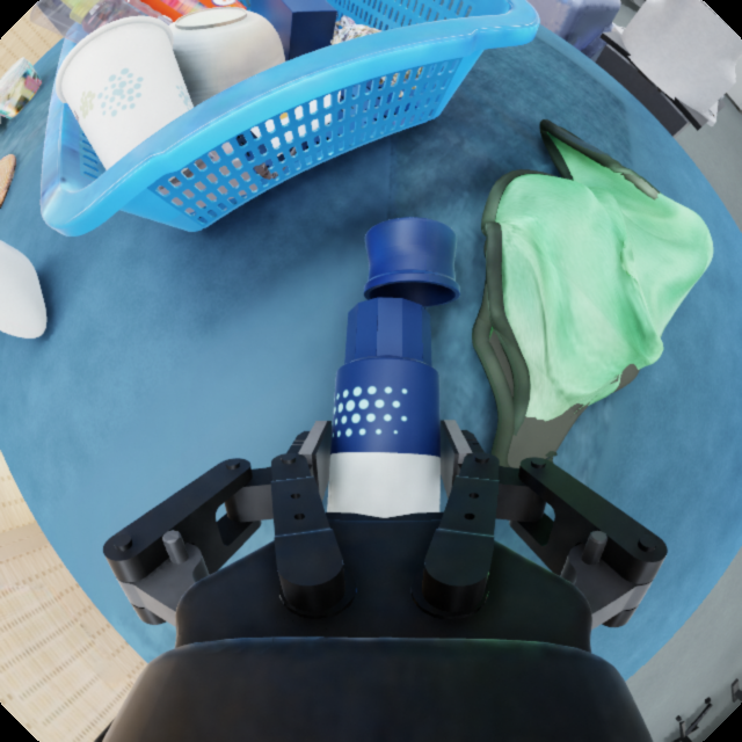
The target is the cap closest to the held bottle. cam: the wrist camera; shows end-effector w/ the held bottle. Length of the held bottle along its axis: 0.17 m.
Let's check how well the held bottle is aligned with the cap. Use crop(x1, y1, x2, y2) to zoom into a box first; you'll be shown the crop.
crop(210, 270, 580, 640)
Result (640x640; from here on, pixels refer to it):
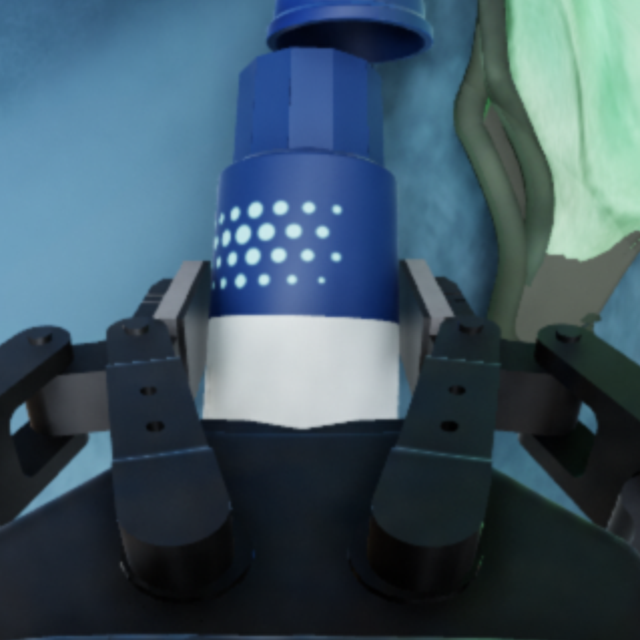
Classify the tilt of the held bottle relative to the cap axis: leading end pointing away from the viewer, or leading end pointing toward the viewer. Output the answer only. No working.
away
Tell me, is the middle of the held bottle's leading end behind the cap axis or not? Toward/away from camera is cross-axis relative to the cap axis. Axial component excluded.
yes
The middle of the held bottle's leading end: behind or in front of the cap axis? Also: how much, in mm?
5 mm behind
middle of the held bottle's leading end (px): (310, 83)
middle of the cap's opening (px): (349, 44)
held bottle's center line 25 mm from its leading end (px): (308, 163)
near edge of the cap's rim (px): (352, 20)
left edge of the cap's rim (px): (274, 44)
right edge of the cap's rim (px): (424, 46)
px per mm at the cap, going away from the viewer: 1.0
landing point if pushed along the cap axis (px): (310, 49)
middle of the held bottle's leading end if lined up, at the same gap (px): (350, 79)
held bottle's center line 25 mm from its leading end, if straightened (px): (309, 168)
